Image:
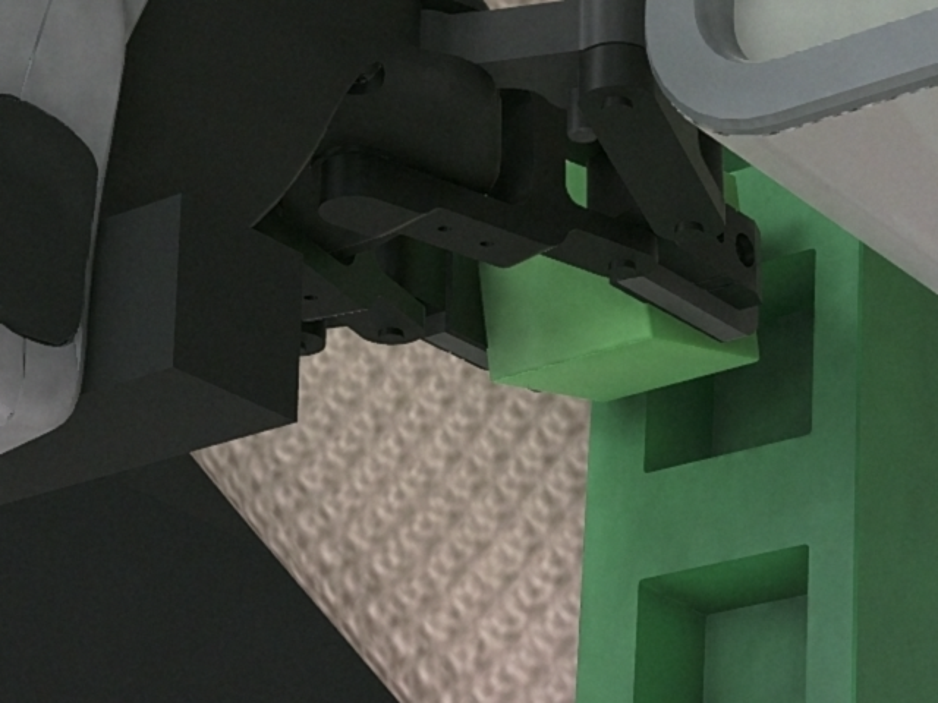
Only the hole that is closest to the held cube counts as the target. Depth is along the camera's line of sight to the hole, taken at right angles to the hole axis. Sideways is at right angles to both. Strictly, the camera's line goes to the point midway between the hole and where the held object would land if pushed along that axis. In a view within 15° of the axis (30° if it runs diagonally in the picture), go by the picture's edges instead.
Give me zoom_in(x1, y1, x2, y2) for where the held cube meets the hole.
zoom_in(398, 0, 938, 540)
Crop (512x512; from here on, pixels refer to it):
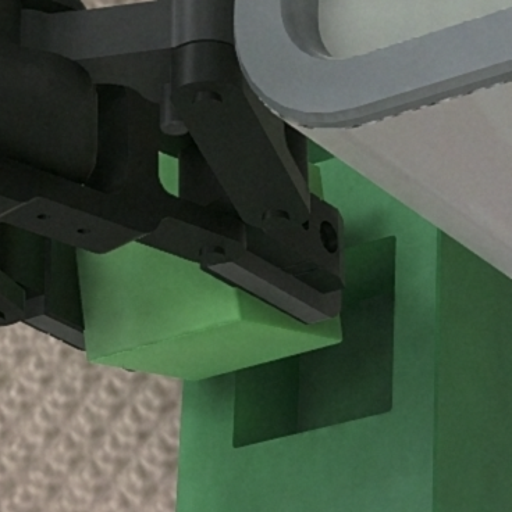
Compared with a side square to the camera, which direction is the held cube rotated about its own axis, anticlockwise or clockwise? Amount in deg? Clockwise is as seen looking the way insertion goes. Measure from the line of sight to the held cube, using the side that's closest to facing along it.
24 degrees anticlockwise
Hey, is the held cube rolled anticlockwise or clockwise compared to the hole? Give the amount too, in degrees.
1 degree anticlockwise
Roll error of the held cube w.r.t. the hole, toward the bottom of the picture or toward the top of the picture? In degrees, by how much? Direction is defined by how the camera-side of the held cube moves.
1 degree up
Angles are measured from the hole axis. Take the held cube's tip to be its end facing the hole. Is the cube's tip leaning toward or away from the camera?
It's leaning away from the camera.
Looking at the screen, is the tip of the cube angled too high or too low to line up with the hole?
Too high
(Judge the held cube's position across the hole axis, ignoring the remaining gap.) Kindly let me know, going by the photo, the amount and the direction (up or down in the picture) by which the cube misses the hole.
Up, 5.4 mm
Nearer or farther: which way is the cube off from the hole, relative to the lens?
Farther
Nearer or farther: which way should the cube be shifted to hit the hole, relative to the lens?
Nearer
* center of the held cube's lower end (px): (256, 274)
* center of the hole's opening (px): (313, 342)
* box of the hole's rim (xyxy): [232, 234, 396, 449]
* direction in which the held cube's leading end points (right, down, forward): [0.61, 0.11, 0.79]
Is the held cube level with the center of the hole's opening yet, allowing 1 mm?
no
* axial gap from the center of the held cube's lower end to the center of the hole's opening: 9.1 mm
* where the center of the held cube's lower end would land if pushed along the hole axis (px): (283, 291)
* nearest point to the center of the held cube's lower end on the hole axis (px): (286, 325)
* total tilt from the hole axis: 15 degrees
